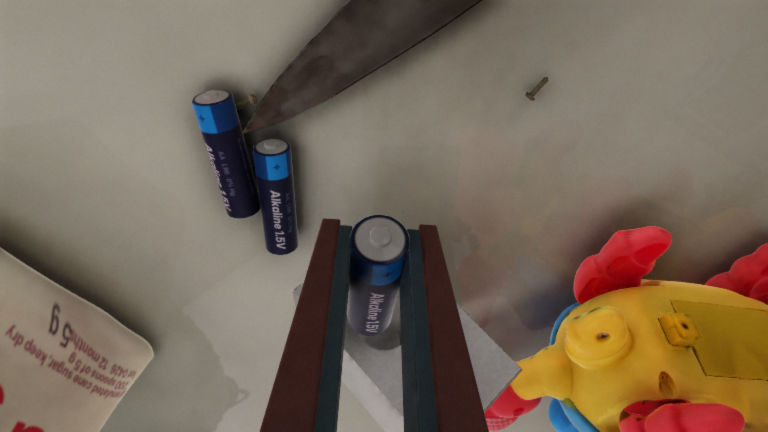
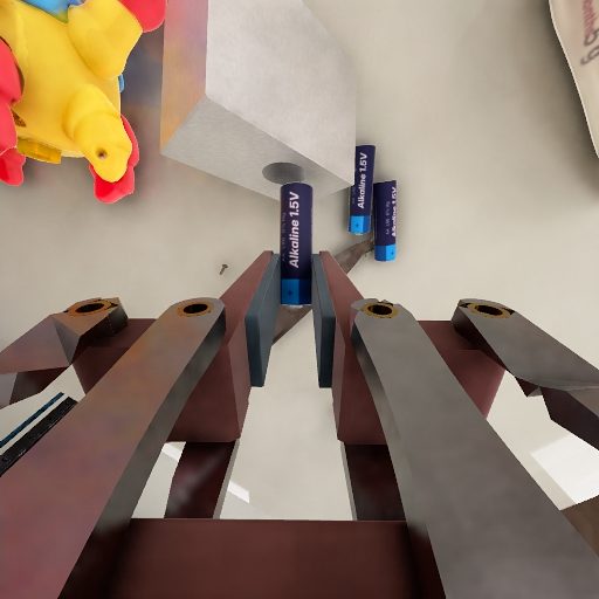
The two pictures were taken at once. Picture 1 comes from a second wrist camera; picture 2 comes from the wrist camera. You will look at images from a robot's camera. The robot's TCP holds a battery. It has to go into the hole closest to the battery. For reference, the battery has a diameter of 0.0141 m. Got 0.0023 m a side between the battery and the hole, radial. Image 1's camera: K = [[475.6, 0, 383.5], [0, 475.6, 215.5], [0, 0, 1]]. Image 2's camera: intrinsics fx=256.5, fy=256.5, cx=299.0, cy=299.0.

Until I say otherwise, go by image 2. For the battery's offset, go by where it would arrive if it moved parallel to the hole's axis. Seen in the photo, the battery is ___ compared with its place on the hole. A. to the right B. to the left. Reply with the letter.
A
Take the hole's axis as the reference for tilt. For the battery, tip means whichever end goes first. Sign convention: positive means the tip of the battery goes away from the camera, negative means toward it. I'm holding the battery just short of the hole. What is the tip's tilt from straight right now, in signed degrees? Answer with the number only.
-4
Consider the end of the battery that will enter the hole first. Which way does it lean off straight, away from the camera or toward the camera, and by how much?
Toward the camera, 4°
